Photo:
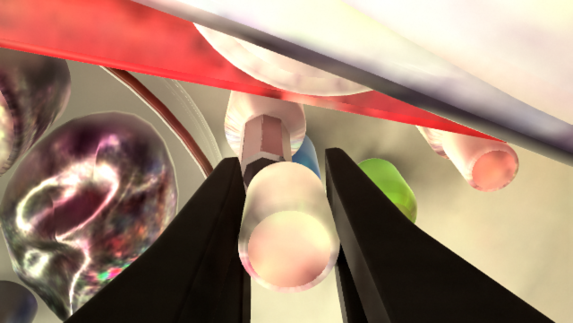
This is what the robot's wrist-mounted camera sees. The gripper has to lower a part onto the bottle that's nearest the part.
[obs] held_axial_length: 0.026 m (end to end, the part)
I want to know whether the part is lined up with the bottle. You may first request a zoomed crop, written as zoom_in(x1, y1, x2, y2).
zoom_in(100, 53, 370, 323)
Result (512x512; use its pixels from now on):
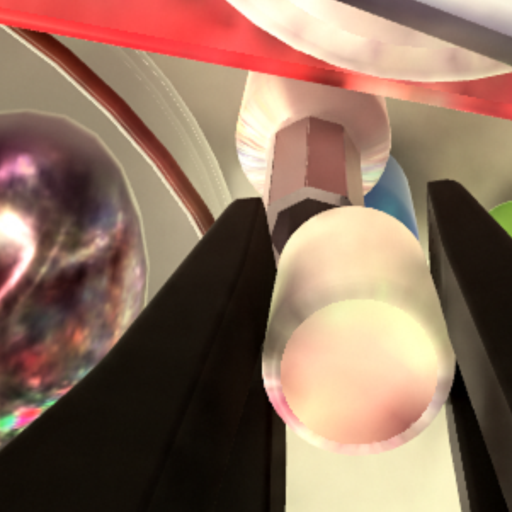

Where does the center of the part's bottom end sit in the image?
[352, 275]

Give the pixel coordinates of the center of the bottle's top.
[312, 235]

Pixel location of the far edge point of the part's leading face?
[353, 345]

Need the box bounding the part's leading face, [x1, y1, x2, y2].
[277, 202, 427, 345]

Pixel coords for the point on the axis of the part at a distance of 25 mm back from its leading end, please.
[358, 368]

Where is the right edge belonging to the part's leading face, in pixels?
[427, 273]

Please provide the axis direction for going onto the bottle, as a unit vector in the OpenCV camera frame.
[-0.03, -0.44, 0.90]

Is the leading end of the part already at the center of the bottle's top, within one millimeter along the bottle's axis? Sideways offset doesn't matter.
no

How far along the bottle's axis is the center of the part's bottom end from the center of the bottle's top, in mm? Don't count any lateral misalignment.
6 mm

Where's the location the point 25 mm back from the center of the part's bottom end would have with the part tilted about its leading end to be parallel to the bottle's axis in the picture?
[361, 418]

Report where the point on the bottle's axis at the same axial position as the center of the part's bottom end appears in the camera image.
[311, 260]

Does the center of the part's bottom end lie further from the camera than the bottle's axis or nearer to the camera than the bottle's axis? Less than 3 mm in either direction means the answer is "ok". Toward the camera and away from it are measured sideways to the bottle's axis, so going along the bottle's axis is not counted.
ok

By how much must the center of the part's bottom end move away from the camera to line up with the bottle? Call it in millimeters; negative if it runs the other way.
-2

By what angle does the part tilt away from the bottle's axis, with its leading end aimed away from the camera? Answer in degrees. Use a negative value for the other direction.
11

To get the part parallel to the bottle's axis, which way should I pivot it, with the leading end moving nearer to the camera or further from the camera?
nearer

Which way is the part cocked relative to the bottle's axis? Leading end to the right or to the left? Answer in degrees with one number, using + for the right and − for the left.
0

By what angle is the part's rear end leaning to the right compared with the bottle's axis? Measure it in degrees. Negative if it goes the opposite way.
0

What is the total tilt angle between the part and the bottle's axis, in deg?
11 degrees
